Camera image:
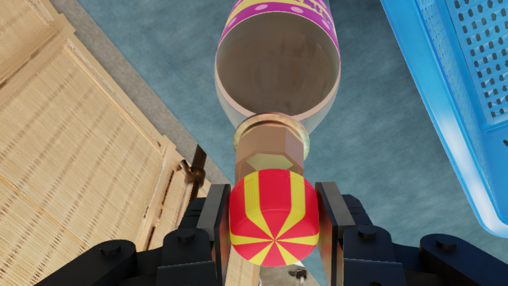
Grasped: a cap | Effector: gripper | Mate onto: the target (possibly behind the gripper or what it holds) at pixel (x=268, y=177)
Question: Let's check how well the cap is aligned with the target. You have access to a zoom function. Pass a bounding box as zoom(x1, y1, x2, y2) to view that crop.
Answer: zoom(180, 90, 340, 250)
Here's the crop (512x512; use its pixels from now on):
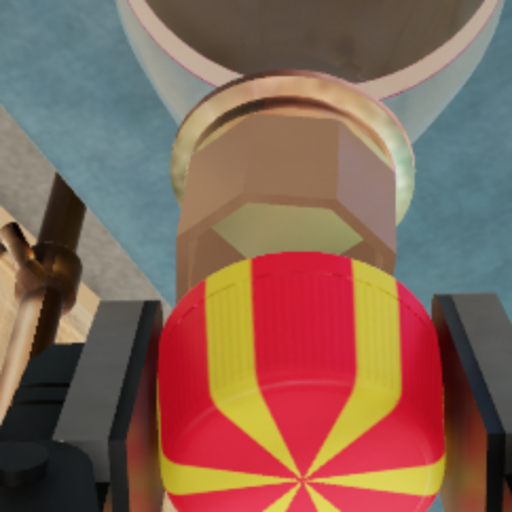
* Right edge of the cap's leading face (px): (437, 362)
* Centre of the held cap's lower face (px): (297, 358)

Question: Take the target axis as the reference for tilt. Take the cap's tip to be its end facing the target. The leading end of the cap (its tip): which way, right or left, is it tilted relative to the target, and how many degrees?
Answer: Left, 4.1°

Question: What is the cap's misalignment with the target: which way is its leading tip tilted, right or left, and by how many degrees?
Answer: Left, 4.1 degrees
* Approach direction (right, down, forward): [0.08, -0.61, 0.78]
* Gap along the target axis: 5.1 mm
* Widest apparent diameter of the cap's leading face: 280 px
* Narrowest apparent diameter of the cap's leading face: 205 px
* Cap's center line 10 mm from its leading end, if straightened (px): (293, 426)
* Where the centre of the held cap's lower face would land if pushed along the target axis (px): (299, 326)

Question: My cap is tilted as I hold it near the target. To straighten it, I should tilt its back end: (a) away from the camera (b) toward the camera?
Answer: a

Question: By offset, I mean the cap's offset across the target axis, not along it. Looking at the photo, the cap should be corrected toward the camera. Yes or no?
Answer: Yes

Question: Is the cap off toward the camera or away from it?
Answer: away
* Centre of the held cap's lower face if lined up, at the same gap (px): (280, 310)
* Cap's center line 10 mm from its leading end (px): (300, 423)
